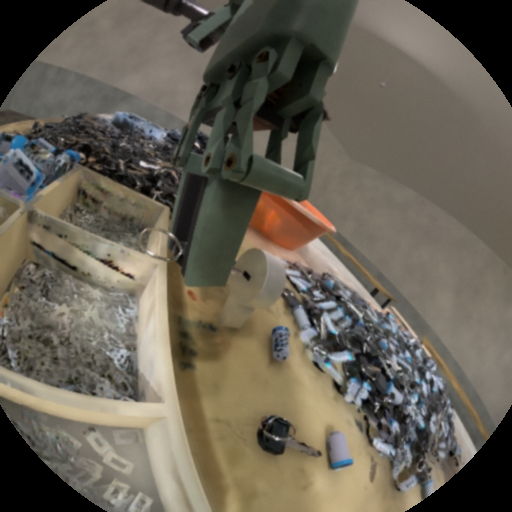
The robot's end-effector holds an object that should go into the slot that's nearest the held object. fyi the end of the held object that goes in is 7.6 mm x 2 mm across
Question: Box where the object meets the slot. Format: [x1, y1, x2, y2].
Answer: [200, 230, 300, 330]
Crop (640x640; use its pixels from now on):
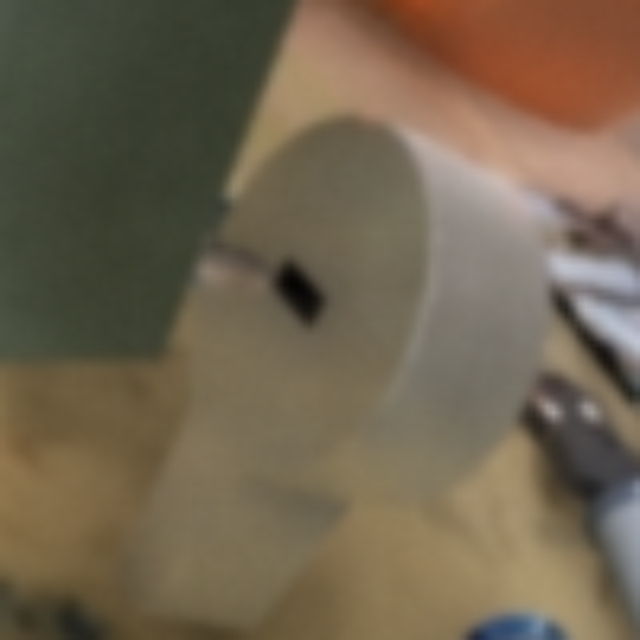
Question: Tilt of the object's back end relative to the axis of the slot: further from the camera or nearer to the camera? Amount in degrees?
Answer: Can't tell exactly from this view: somewhere between 25 deg nearer and 3 deg further. A closer look or another angle would help.
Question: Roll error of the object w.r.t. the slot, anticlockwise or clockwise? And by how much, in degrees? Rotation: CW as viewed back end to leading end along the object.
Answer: Can't tell exactly from this view: somewhere between 19 deg clockwise and 19 deg anticlockwise. I'd look again from closer, or from another side.
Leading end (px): (270, 278)
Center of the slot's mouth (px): (298, 292)
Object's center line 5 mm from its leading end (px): (240, 269)
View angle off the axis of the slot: 54 deg
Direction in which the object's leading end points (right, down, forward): [0.63, 0.27, 0.73]
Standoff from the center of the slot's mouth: 3 mm
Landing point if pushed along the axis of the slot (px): (292, 285)
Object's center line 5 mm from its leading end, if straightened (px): (235, 266)
